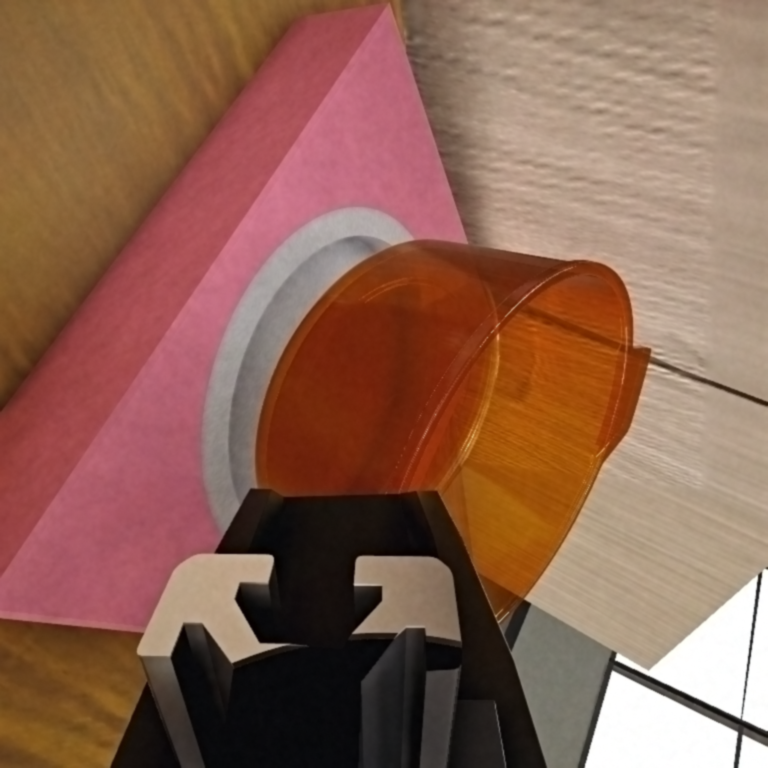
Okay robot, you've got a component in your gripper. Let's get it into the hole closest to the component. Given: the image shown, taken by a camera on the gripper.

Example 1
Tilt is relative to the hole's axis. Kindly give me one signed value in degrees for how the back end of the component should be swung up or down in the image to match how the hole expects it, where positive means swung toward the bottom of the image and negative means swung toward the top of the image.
-8.3°
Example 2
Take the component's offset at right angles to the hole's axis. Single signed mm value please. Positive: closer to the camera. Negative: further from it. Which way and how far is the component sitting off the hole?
6.6
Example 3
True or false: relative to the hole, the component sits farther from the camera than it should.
False
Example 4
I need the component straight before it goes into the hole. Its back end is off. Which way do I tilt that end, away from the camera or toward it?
Away from the camera.
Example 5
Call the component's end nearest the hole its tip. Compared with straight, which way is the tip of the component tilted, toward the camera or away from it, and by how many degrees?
Away from the camera, 8.7°
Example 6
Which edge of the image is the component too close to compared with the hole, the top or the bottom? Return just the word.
top
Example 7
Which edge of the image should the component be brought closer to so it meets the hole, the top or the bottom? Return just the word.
bottom
